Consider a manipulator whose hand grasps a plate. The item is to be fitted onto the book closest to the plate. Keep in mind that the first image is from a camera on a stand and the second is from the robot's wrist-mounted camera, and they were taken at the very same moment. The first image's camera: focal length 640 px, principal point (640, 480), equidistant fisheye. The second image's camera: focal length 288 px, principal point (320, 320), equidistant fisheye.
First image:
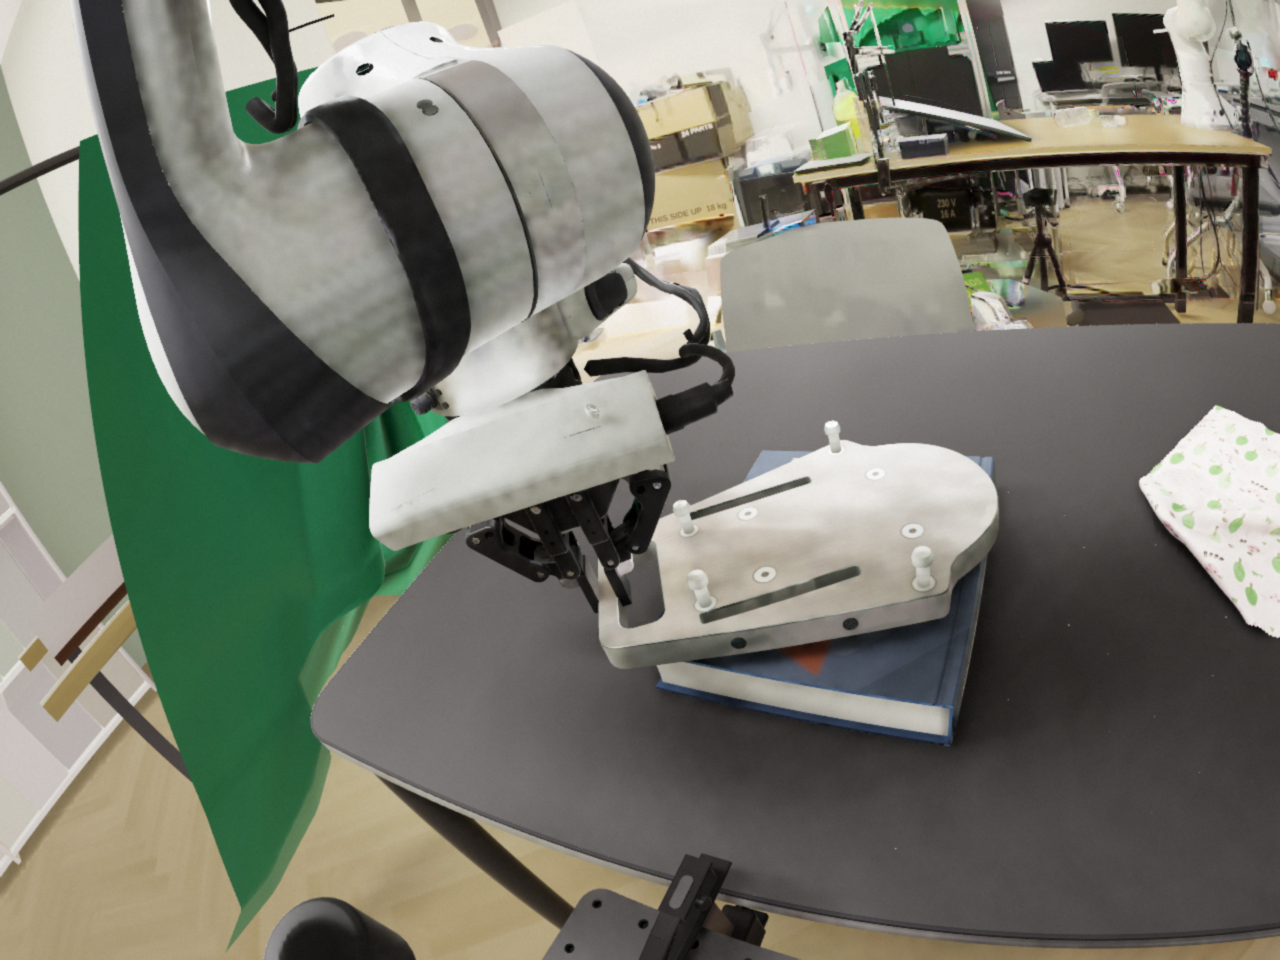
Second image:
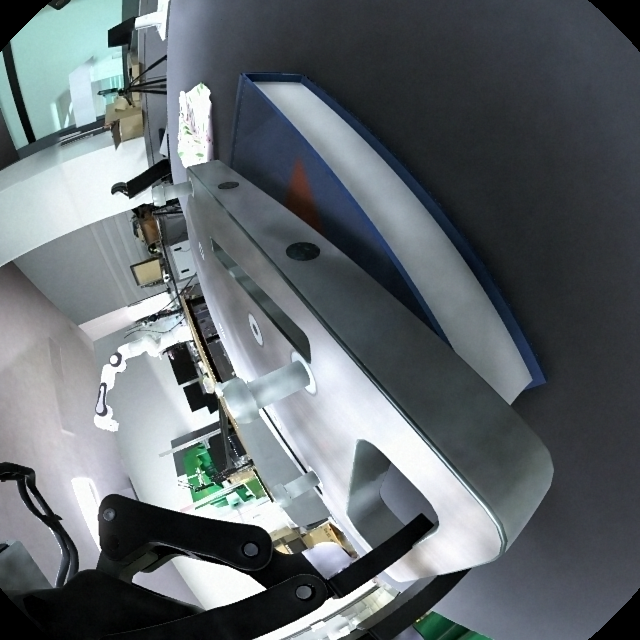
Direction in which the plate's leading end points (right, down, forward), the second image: [0.83, -0.35, 0.42]
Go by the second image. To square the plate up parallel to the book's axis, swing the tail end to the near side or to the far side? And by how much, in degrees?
Near side, 1°
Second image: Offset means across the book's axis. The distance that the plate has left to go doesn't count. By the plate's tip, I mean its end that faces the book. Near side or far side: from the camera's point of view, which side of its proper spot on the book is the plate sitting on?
Near side
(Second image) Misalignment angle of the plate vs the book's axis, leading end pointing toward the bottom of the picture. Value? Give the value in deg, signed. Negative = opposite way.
0
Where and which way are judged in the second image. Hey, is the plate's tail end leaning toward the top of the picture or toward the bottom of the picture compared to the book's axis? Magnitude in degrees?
0°
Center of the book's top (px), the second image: (280, 330)
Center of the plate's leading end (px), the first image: (803, 554)
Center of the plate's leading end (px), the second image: (276, 331)
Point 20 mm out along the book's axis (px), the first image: (817, 523)
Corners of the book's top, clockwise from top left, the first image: (761, 450), (966, 454), (914, 700), (636, 649)
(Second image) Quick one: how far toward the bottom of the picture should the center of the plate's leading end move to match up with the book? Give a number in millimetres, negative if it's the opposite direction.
0.4
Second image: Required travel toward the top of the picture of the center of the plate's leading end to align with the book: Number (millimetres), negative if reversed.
-0.4
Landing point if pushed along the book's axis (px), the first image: (805, 564)
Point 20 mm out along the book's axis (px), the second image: (253, 341)
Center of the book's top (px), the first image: (822, 545)
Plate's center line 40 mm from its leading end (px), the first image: (793, 508)
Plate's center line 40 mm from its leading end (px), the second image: (212, 358)
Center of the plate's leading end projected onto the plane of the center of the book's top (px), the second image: (290, 326)
